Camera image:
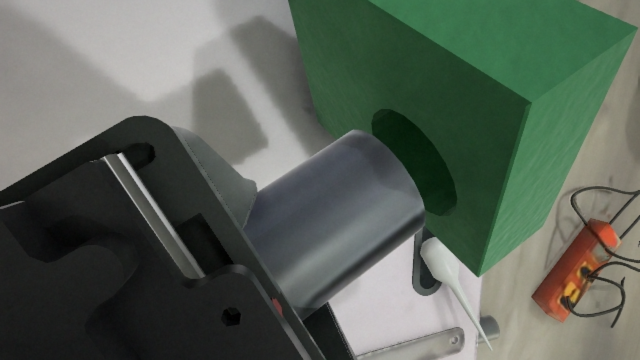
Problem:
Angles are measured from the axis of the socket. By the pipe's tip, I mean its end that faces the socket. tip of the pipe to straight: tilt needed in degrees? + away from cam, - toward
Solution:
-2°
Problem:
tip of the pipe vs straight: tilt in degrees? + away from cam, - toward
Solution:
+2°
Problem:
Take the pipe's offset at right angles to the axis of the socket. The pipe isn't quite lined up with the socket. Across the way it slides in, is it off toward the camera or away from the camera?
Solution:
toward
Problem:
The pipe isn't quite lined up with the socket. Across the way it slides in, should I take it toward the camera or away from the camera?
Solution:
away
